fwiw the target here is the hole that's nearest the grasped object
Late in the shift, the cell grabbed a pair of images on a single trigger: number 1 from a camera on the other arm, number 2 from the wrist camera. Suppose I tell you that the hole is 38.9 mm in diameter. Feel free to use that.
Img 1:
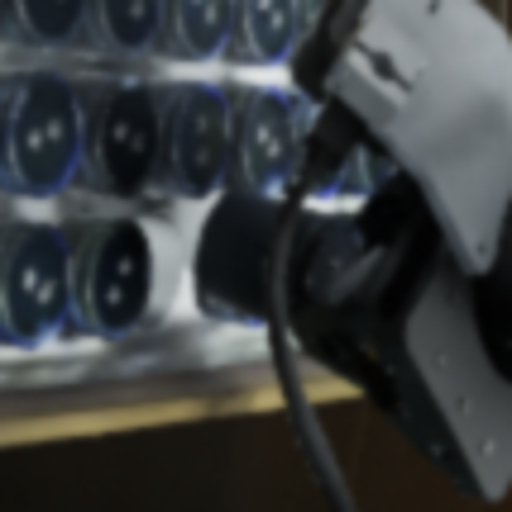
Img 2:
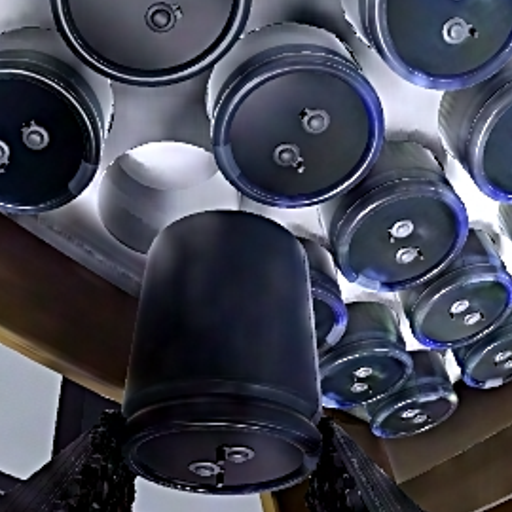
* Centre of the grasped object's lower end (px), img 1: (225, 245)
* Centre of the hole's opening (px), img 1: (153, 269)
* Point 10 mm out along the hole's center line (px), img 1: (174, 273)
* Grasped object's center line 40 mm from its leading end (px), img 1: (313, 273)
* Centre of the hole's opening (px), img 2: (168, 204)
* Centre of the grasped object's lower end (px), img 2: (227, 266)
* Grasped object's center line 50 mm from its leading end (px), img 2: (220, 466)
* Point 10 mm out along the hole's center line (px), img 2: (167, 228)
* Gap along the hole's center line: 25 mm
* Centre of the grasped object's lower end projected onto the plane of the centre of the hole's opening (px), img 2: (221, 203)
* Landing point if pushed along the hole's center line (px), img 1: (172, 237)
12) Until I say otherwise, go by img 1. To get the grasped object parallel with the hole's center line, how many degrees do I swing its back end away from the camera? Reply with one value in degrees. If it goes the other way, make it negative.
+0.9
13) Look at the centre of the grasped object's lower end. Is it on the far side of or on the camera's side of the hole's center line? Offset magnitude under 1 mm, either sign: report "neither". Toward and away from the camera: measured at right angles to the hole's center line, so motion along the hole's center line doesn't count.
Far side
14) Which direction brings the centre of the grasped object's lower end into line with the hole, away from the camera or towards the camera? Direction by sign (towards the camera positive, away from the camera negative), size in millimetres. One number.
+9
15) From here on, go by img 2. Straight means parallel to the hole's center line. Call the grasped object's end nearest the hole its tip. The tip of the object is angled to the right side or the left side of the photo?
It is angled to the right side.
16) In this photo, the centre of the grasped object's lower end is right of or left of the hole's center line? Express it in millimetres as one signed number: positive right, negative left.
+15
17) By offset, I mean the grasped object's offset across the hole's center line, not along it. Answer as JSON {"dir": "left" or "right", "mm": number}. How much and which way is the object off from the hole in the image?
{"dir": "right", "mm": 15}
